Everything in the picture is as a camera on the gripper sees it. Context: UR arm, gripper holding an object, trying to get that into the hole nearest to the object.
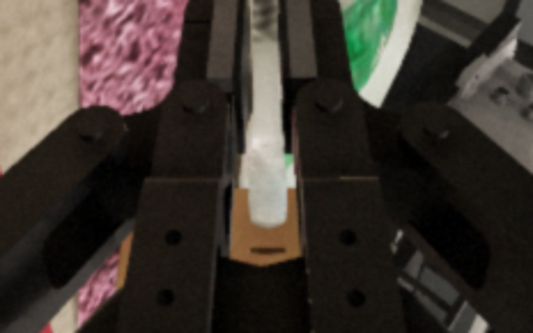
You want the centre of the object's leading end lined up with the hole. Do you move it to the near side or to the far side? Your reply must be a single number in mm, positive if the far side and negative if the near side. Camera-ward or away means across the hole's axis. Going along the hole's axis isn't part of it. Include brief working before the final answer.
Leading end at (268, 226), hole at (267, 250)
Gap along the axis ≈ 27.8 mm
Pushed straight in, it lands at (270, 260)
Its miss has a component of 9.8 px to the near side
Scale that way ≈ 2.57 px/mm
Offset = 9.8 / 2.57 = 3.8 mm
Answer: 3.8
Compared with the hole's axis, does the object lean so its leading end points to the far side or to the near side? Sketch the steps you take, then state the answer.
If it were straight, the object would be seen about 26° from end-on
It's seen about 20° from end-on
Its tail end leans 26 - 20 = 6° to the near side, so its leading end points to the far side
Answer: Far side
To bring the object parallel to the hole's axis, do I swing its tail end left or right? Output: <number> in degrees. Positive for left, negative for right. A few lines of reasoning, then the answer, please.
Leading end at (268, 226)
50 mm back along its center line: (267, 168)
If it were straight, that would be at (263, 151)
The difference has a component of 2.8 px right
At about 3.14 px/mm, that's 2.8 / 3.14 = 0.9 mm
Its tail end leans asin(0.9 / 50) = 1° that way, so its leading end points left
Answer: 1
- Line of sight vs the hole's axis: 25°
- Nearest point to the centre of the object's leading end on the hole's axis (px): (265, 216)
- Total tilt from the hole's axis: 7°
